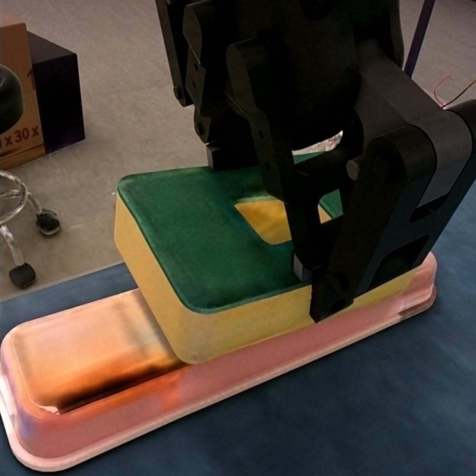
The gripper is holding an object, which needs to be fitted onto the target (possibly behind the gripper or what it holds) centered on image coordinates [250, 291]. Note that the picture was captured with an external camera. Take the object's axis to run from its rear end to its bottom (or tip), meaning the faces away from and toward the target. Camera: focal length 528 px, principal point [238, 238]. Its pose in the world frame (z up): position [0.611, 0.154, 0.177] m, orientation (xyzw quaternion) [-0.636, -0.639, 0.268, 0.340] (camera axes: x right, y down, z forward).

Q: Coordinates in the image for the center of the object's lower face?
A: [263, 264]
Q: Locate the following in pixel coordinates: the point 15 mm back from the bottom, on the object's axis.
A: [272, 238]
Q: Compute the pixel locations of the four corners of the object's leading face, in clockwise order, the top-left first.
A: [109, 235], [317, 195], [411, 292], [181, 372]
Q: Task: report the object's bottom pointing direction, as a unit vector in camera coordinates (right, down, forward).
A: [-0.20, 0.74, 0.64]
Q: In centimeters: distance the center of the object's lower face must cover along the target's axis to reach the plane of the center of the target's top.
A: 0.8 cm
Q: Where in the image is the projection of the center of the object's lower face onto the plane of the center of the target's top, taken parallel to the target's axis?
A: [261, 278]
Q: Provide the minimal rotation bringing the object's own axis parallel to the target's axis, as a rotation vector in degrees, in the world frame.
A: [6, -2, 0]
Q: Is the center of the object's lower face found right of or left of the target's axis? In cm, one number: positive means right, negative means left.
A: 0.4
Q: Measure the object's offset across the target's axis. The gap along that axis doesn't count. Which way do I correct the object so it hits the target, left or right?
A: left
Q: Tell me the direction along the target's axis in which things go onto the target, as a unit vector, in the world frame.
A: [0.00, 0.00, -1.00]
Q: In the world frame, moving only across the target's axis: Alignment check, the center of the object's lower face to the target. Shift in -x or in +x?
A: +x
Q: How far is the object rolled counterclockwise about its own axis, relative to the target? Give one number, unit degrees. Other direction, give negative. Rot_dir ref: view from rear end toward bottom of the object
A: 0
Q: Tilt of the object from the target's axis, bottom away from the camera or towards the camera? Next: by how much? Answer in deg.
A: 1° away
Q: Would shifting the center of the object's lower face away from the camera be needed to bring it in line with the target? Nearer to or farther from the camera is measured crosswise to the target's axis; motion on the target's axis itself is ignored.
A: no
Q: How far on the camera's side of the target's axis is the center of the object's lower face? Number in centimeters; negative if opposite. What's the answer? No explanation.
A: -0.8
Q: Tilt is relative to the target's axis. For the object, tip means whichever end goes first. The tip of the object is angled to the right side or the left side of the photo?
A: It is angled to the left side.
